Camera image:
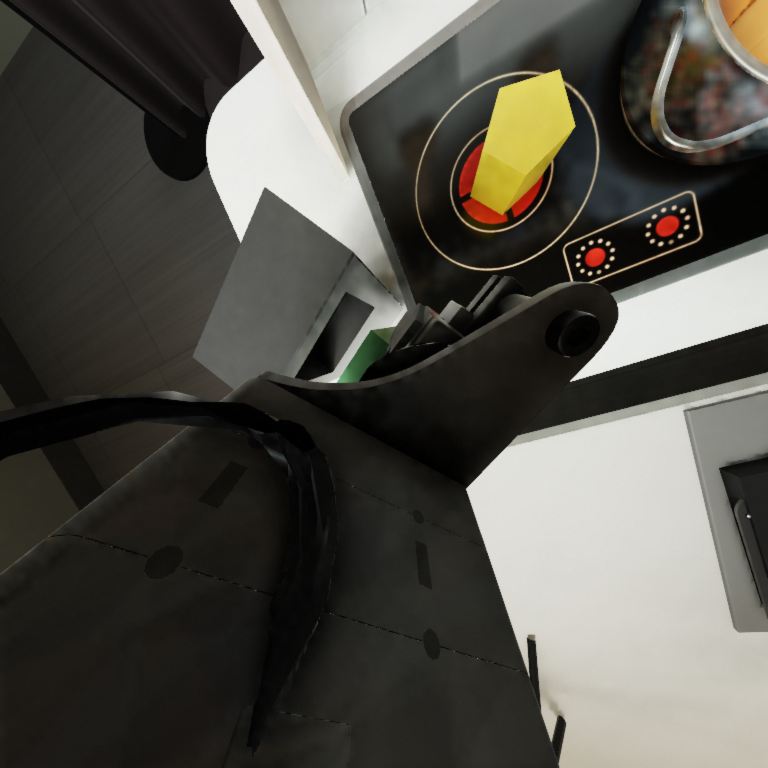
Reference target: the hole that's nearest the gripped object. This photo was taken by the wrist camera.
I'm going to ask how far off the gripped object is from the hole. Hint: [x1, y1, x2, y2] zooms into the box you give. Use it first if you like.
[240, 230, 430, 420]
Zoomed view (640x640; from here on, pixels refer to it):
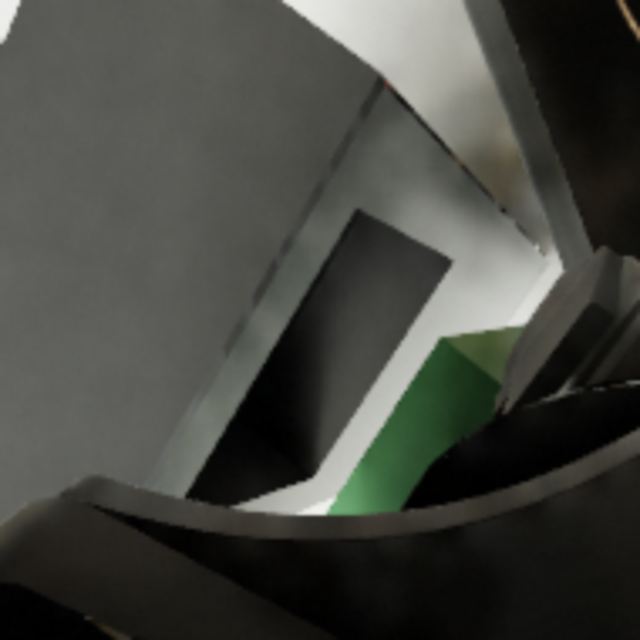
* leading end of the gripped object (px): (412,444)
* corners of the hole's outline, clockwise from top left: (356,207), (454,260), (313,478), (164,531)
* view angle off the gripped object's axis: 78.8°
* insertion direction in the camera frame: [-0.80, -0.60, 0.04]
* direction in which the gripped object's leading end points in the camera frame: [-0.78, -0.63, 0.06]
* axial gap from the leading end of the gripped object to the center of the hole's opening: 13.2 mm
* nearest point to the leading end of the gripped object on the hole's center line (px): (410,438)

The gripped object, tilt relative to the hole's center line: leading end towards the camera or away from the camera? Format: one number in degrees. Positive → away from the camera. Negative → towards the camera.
1.3

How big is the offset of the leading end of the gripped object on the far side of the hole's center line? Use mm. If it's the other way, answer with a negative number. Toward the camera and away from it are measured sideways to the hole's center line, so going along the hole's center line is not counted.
3.8

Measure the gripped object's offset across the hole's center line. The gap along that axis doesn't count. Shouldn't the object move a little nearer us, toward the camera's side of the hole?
Yes

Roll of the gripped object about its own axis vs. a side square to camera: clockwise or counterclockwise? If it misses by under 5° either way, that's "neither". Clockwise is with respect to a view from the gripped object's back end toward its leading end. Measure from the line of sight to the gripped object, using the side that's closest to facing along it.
counterclockwise

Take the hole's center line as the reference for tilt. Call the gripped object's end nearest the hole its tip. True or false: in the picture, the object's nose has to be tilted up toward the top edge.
False

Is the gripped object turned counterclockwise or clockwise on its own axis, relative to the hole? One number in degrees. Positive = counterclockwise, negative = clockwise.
7.1
